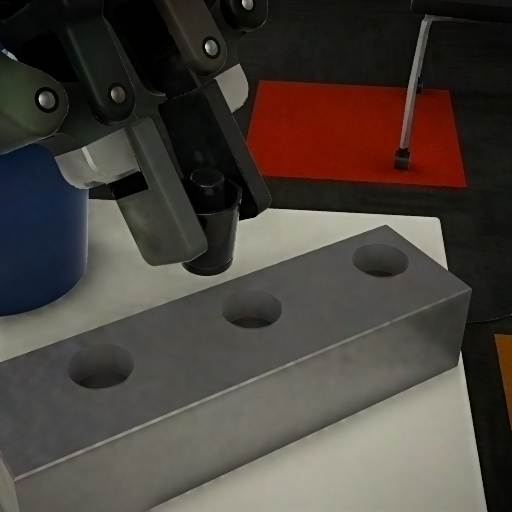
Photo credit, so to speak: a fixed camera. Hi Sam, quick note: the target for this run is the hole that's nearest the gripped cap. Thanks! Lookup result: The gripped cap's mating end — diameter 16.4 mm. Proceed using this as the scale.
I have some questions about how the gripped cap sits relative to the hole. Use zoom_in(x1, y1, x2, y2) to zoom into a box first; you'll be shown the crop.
zoom_in(80, 150, 330, 400)
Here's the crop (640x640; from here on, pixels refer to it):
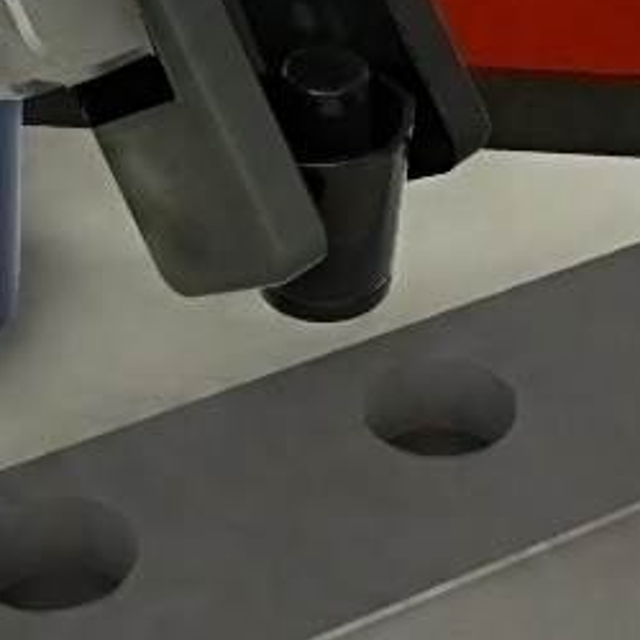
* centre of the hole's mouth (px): (439, 406)
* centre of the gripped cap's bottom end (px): (323, 279)
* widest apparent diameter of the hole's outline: 157 px
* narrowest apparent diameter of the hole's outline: 97 px
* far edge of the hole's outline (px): (437, 358)
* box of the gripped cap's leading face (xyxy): [254, 235, 392, 325]
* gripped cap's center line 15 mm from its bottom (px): (324, 169)
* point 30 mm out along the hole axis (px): (442, 185)
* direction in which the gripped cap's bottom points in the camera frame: [-0.04, 0.76, 0.64]
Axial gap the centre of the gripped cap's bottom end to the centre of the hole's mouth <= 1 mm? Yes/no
no
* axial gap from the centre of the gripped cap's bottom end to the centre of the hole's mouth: 19.2 mm
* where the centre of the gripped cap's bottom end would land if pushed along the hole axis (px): (326, 418)
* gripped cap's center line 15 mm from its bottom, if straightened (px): (321, 162)
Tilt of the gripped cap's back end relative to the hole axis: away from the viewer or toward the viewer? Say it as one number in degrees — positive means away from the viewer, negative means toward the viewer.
-5
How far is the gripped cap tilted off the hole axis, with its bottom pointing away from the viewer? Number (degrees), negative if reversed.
5
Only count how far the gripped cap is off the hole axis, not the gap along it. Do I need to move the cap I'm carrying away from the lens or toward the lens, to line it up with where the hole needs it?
I need to move it away from the lens.
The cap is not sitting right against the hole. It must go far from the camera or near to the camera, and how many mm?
Far from the camera, by 2.0 mm.
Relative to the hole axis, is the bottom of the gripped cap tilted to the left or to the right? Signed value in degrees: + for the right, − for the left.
-1
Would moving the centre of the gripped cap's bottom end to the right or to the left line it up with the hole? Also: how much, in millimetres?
12.8 mm right
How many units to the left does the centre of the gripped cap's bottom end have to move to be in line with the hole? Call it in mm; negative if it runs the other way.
-12.8
